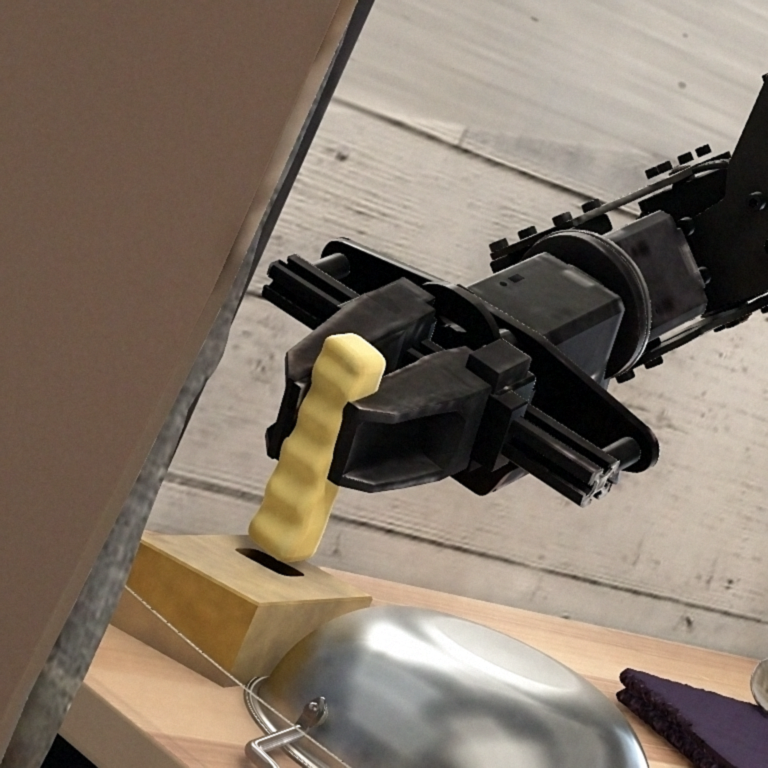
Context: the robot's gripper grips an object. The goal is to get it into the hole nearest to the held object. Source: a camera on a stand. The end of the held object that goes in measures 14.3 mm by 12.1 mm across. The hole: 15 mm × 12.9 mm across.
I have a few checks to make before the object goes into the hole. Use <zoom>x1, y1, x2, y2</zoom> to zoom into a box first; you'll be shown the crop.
<zoom>130, 340, 460, 670</zoom>
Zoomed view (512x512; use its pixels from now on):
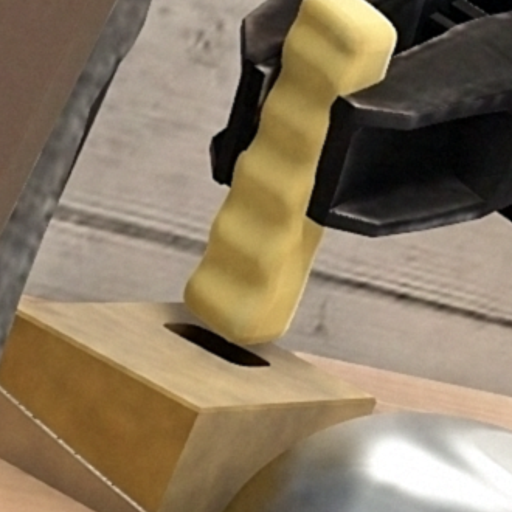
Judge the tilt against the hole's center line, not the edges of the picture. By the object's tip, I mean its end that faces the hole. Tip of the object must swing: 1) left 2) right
1
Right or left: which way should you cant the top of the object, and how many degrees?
Right, 2 degrees
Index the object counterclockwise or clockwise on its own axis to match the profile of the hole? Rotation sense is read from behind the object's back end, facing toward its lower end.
Counterclockwise
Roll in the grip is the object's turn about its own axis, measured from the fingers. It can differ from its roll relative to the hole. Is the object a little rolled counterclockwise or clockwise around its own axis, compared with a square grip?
Clockwise
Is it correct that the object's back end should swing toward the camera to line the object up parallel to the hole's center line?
No
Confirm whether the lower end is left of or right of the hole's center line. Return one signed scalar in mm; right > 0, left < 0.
+1
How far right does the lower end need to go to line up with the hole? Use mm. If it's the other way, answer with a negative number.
-1
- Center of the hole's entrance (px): [217, 344]
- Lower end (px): [230, 324]
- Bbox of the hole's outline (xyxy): [162, 323, 270, 367]
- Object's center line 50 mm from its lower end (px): [342, 34]
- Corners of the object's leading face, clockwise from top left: [174, 305], [224, 294], [285, 343], [235, 355]
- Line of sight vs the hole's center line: 78°
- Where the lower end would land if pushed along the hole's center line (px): [221, 345]
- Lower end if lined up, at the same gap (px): [226, 323]
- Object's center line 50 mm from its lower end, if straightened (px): [361, 15]
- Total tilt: 16°
